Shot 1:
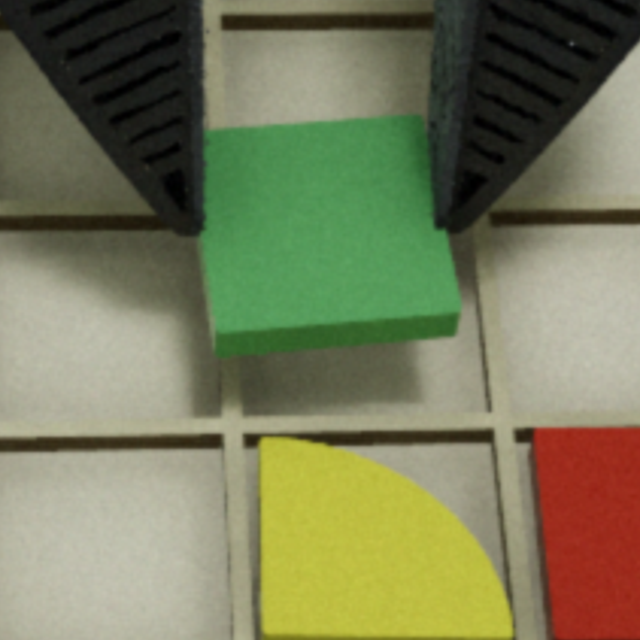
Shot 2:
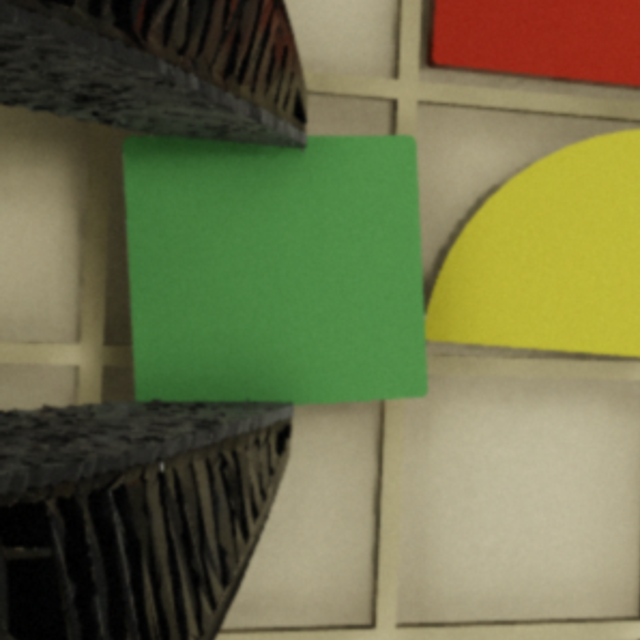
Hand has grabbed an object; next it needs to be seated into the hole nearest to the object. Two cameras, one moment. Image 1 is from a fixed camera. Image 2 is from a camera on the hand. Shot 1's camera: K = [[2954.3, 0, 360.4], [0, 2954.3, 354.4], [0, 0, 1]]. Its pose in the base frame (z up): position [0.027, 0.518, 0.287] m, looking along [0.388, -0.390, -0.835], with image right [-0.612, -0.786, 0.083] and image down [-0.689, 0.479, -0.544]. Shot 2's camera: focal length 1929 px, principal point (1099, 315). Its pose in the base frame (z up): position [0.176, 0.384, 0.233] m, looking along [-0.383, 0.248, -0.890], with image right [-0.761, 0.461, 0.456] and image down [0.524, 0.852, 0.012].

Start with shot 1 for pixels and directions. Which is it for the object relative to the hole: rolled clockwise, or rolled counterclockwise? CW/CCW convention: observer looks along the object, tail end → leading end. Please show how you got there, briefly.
Across its leading end, its midline runs from (198, 255) to (437, 236)
Matched to the hole, that would run from (198, 246) to (438, 244)
So it's rolled about 5° counterclockwise
Final answer: counterclockwise

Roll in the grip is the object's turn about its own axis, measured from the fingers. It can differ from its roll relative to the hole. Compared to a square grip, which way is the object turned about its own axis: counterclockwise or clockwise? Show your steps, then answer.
Across its leading end, its midline runs from (198, 255) to (437, 236)
Square in the fingers, that would run from (198, 246) to (438, 245)
So it's rolled about 5° counterclockwise
Final answer: counterclockwise

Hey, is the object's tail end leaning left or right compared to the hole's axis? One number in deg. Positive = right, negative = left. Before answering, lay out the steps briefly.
Leading end at (318, 245)
10 mm back along its center line: (325, 192)
If it were straight, that would be at (325, 191)
The difference has a component of 0.3 px right
At about 9.41 px/mm, that's 0.3 / 9.41 = 0.0 mm
Its tail end leans asin(0.0 / 10) = 0° that way
Final answer: 0

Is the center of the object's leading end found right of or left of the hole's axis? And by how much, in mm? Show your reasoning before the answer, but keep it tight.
Leading end at (318, 245), hole at (359, 311)
Gap along the axis ≈ 14.9 mm
Pushed straight in, it lands at (309, 321)
Its miss has a component of 48.0 px left
Scale that way ≈ 8.8 px/mm
Offset = 48.0 / 8.8 = 5.5 mm
Final answer: left, 5.5 mm

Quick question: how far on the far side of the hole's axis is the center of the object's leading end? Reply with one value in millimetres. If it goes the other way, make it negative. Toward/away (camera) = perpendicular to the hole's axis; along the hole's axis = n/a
-2.3

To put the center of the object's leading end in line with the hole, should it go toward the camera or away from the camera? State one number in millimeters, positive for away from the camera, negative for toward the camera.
2.3
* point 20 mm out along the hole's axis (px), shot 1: (374, 208)
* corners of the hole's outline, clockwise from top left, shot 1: (229, 212), (471, 210), (493, 414), (240, 418)
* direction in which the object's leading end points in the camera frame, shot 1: [-0.08, 0.53, 0.84]
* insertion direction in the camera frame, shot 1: [-0.08, 0.54, 0.84]
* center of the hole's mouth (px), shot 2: (255, 218)
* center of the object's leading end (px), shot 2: (276, 271)
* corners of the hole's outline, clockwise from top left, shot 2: (113, 72), (399, 97), (388, 355), (100, 346)
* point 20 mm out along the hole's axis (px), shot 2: (268, 211)
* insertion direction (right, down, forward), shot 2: [-0.46, -0.01, 0.89]
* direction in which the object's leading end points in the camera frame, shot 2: [-0.47, -0.01, 0.88]
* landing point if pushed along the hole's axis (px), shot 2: (265, 272)
